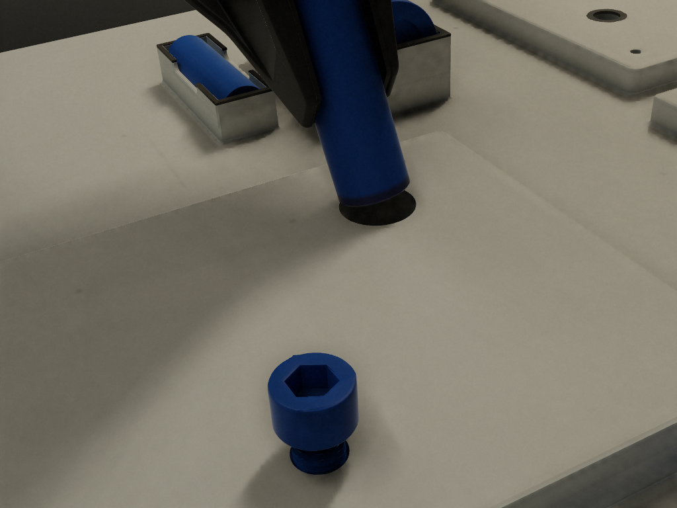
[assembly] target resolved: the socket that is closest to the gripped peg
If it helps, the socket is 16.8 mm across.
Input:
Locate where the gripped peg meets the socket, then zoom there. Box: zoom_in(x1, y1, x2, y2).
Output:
zoom_in(160, 0, 550, 390)
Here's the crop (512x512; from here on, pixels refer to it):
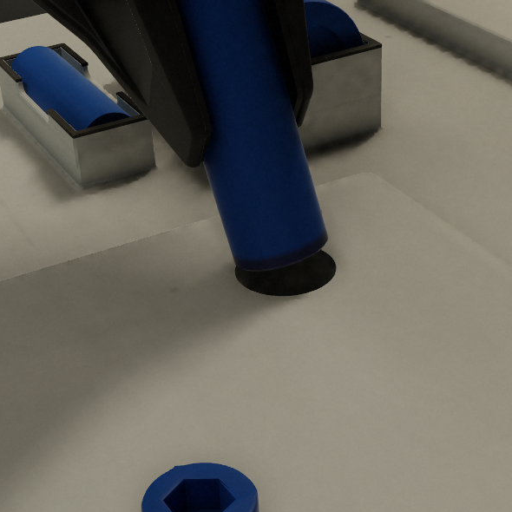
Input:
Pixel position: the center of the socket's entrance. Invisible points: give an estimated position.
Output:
(285, 268)
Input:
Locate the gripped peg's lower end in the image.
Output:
(281, 251)
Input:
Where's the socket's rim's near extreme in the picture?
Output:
(286, 295)
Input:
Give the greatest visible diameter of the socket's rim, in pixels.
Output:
100 px
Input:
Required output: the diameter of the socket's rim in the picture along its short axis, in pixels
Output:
52 px
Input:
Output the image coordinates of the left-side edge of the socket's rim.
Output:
(235, 270)
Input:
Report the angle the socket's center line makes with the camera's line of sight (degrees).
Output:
59 deg
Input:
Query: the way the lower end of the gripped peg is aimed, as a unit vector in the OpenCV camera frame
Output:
[0.28, 0.88, 0.38]
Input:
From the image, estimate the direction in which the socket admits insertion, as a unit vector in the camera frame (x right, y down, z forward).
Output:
[0.06, 0.83, 0.56]
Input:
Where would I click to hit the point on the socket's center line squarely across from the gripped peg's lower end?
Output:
(284, 251)
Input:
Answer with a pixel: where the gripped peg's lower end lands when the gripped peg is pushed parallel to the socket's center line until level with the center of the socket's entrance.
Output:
(282, 268)
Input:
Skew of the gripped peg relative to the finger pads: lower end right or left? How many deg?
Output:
0 deg
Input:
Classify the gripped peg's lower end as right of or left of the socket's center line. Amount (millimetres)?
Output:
0 mm
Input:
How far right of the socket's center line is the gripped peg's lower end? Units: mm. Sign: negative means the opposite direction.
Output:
0
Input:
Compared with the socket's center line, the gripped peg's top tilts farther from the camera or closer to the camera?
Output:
Farther
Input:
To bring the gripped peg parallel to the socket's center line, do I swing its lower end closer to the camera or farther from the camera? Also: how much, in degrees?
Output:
Farther, 11 deg
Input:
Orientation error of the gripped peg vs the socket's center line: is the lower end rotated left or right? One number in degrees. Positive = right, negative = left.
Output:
13
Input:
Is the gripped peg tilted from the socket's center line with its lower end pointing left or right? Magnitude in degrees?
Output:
Right, 13 deg
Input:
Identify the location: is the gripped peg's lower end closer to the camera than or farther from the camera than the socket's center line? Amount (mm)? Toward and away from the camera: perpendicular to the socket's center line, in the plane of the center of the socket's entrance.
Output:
0 mm
